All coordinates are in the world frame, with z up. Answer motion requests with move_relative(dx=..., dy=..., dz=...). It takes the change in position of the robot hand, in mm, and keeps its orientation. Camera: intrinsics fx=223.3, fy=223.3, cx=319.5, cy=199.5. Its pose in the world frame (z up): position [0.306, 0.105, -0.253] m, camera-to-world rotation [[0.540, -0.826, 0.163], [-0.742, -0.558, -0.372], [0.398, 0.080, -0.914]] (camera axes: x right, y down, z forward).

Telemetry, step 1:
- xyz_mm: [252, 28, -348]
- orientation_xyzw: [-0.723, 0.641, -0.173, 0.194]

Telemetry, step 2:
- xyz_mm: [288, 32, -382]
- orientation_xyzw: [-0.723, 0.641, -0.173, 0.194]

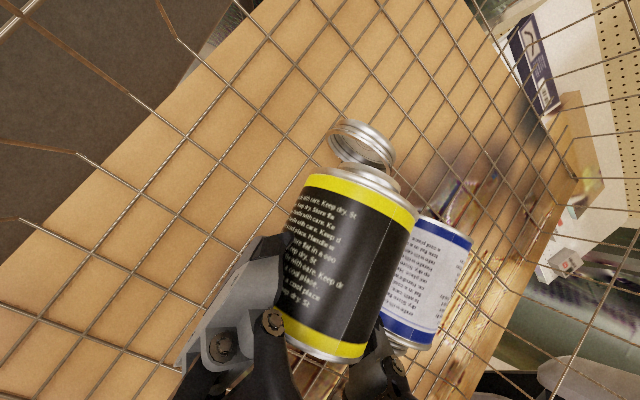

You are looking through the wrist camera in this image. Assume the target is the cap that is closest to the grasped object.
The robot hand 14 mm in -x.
move_relative(dx=-14, dy=0, dz=0)
